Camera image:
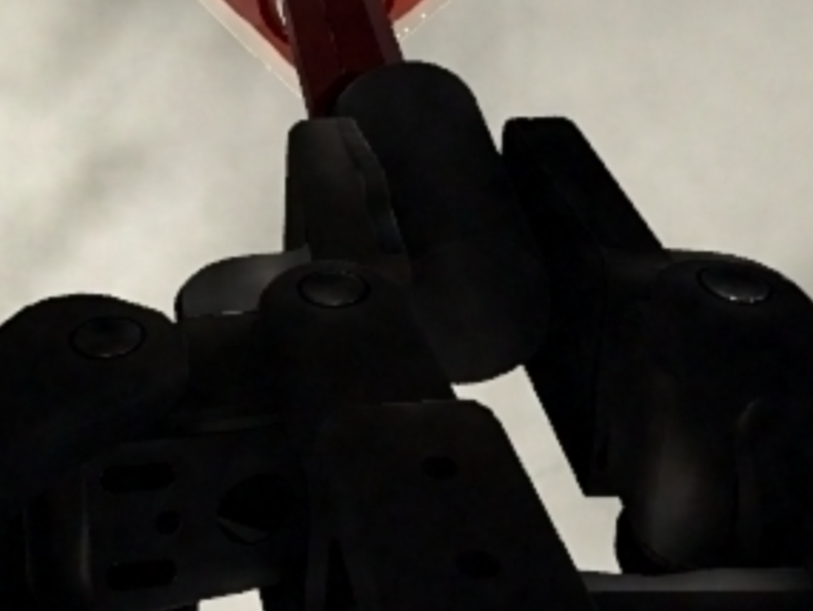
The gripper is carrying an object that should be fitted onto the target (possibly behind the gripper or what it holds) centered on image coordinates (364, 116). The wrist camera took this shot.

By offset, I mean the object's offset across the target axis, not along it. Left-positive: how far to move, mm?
3.8 mm
